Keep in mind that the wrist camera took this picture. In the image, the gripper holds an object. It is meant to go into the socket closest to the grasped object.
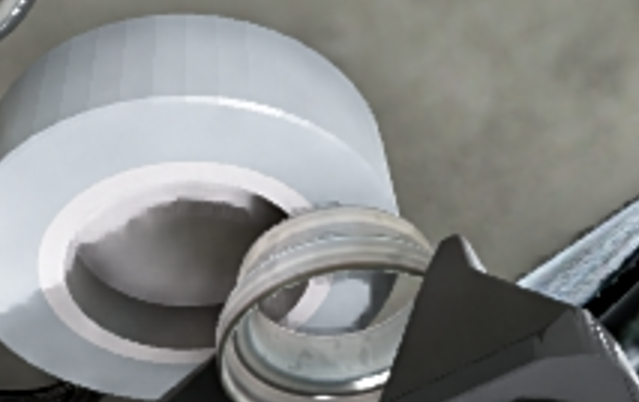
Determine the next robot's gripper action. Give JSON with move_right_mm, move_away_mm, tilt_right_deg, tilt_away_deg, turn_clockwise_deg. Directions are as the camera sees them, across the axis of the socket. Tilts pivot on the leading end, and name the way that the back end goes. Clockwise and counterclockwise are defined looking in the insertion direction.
{"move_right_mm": -24.4, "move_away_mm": -1.4, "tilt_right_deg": 0, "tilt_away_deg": 0, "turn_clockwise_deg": 0}
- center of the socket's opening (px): (191, 272)
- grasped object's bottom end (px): (337, 276)
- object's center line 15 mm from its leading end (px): (348, 344)
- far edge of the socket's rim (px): (203, 349)
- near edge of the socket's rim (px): (178, 181)
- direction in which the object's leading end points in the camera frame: [-0.17, -0.64, 0.75]
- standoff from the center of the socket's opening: 2.9 mm
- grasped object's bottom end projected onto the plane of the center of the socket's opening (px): (335, 264)
